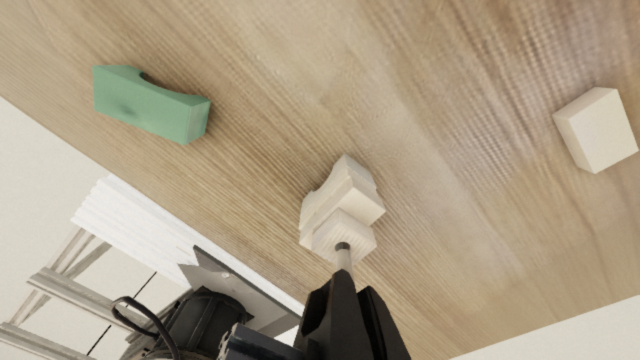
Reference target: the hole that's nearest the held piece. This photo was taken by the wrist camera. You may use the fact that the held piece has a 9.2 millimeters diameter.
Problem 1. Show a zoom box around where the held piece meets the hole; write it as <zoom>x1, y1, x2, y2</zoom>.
<zoom>270, 200, 370, 300</zoom>
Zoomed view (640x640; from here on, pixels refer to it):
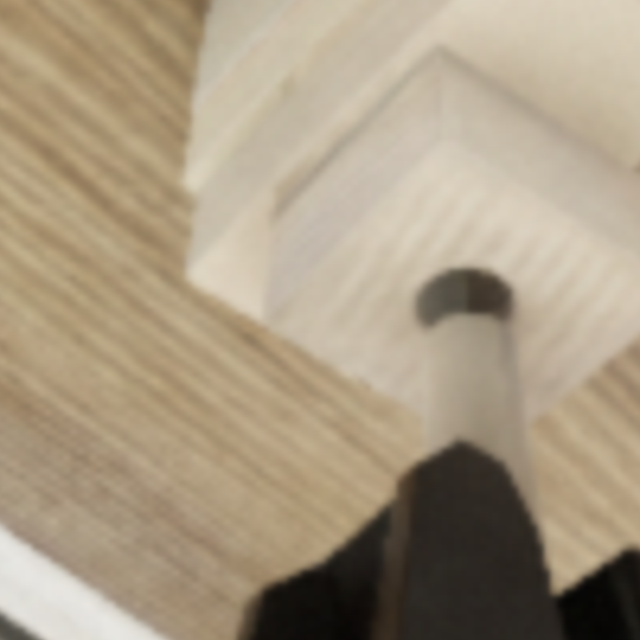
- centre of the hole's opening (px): (465, 308)
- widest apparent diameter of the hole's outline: 100 px
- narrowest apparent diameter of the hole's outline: 74 px
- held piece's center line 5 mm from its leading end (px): (472, 387)
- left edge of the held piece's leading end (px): (420, 350)
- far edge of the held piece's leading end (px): (471, 382)
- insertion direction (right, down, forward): [0.03, -0.46, 0.89]
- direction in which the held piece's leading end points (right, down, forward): [0.02, -0.45, 0.89]
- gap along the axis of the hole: 0.3 cm
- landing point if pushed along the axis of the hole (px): (466, 320)

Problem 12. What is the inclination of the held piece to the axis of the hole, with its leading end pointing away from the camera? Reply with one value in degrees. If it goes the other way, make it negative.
+1.0

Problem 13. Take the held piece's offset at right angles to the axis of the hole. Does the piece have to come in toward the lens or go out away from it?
in

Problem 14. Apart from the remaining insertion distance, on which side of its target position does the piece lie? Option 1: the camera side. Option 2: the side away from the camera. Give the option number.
2
